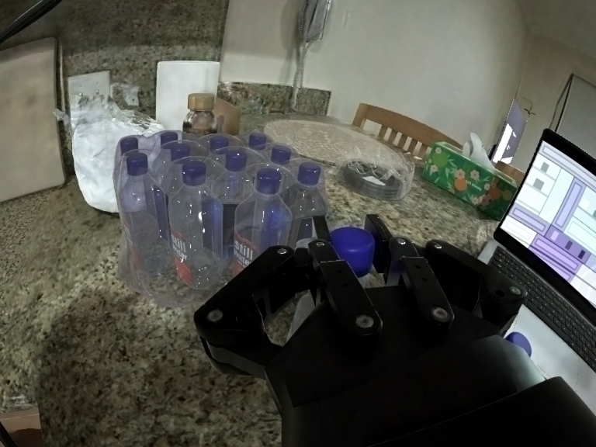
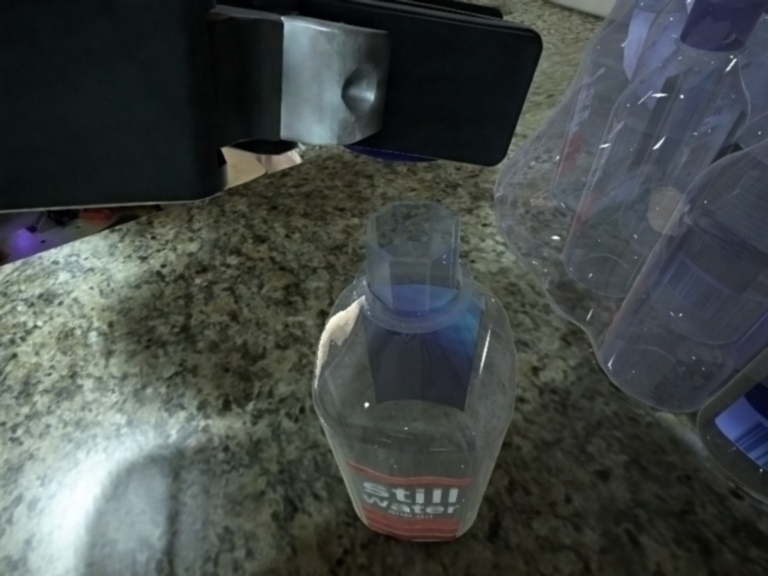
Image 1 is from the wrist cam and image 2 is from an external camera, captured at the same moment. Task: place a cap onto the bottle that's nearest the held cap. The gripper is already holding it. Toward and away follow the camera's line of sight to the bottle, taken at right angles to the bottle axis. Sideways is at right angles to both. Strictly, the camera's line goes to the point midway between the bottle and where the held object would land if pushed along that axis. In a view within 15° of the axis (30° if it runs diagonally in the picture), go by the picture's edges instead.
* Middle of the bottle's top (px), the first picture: x=354, y=280
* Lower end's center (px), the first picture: x=348, y=264
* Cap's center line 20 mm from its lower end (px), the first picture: x=350, y=236
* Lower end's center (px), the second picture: x=395, y=138
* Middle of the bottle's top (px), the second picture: x=413, y=228
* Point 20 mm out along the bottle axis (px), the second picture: x=412, y=153
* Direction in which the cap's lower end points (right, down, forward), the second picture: [-0.10, 0.80, 0.59]
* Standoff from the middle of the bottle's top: 17.7 mm
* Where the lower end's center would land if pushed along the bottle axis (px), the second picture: x=398, y=202
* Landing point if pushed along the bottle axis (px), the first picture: x=340, y=283

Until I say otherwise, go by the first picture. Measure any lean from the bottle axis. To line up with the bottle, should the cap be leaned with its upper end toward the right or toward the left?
Its upper end should be leaned toward the right.

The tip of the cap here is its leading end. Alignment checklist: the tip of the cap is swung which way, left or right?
right

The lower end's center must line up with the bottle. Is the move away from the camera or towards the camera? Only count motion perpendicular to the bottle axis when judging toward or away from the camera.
Away

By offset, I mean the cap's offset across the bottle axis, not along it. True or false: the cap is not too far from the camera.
True

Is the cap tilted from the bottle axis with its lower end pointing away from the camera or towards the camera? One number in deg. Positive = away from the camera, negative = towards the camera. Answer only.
-2

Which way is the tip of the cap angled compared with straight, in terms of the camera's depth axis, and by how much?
Toward the camera, 2°
